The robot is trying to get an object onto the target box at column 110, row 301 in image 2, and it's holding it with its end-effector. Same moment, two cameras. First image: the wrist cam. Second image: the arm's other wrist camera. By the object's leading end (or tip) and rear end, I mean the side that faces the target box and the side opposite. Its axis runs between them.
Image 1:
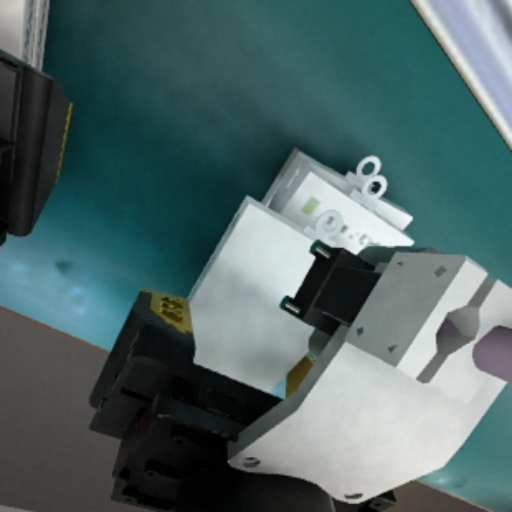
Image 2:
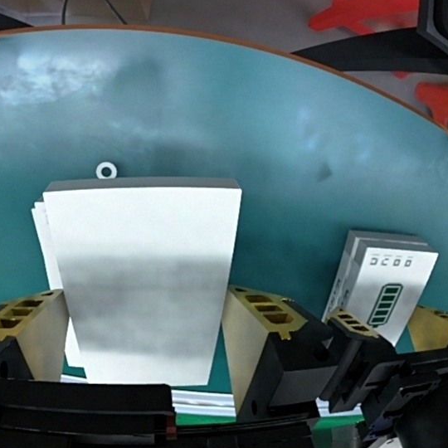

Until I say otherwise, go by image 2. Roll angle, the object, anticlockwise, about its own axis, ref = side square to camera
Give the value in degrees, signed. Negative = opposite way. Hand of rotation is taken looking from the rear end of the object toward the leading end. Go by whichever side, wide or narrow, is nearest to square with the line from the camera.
2.5
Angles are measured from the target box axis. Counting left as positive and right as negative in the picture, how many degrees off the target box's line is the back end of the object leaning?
-4.2°
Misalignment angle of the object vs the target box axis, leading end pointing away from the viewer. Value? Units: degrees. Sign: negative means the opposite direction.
-3.9
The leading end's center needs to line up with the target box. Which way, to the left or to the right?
left
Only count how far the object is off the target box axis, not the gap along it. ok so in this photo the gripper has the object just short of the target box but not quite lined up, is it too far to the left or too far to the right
too far to the right
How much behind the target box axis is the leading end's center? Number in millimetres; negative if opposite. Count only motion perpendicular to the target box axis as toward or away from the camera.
-25
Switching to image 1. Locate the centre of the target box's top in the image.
[288, 296]
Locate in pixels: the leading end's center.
[243, 325]
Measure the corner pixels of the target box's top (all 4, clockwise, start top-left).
[310, 169], [416, 242], [276, 372], [189, 339]
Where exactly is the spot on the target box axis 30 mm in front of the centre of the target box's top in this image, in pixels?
[298, 328]
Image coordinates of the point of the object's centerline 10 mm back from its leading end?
[244, 335]
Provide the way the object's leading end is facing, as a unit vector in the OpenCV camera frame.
[0.00, -0.61, 0.79]
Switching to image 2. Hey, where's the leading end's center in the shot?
[145, 297]
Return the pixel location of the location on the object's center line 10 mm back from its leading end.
[145, 310]
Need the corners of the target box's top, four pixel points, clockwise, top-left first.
[33, 201], [177, 201], [168, 372], [68, 366]
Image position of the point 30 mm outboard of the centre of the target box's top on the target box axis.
[101, 334]
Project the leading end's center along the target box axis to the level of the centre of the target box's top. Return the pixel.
[148, 275]
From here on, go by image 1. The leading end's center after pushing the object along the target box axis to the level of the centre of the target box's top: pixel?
[241, 304]
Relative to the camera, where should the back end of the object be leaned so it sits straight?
Away from the camera
